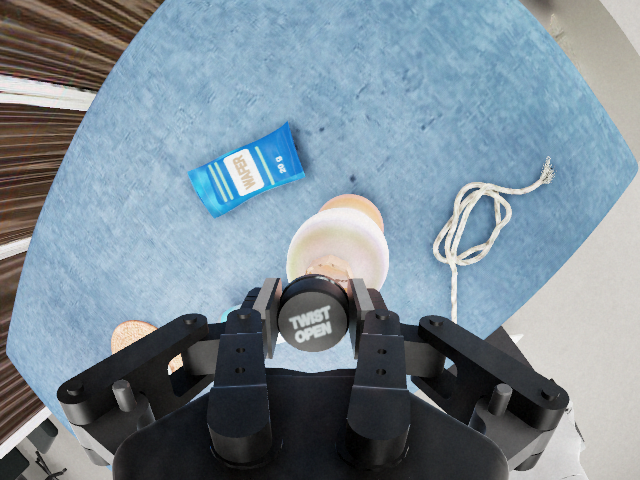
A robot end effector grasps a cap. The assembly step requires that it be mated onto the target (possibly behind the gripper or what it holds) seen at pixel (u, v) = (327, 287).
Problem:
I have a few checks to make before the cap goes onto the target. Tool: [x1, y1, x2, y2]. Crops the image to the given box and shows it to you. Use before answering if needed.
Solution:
[260, 240, 380, 360]
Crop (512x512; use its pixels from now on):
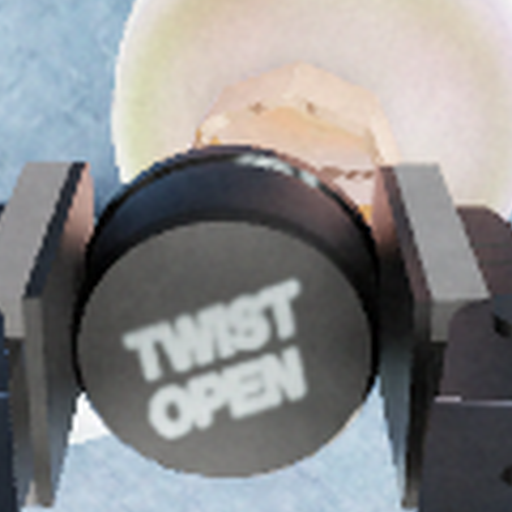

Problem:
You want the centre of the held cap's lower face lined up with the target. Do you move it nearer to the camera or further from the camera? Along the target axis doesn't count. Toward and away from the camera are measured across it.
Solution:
nearer

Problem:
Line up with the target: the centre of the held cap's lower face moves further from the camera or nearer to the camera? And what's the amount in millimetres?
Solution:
5 mm nearer

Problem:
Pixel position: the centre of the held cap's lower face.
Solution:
(232, 284)

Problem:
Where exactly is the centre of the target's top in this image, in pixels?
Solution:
(286, 201)

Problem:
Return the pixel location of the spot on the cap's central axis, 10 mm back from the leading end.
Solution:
(230, 325)

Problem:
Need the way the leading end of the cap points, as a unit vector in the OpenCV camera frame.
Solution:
[0.00, -0.24, 0.97]

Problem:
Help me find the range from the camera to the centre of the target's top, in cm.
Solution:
16.7 cm

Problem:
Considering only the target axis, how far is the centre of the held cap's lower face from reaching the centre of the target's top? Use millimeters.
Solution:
15 mm

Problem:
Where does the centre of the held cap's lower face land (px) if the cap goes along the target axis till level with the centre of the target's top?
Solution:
(251, 231)

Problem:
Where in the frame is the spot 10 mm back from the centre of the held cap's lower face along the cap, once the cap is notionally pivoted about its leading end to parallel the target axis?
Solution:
(218, 323)
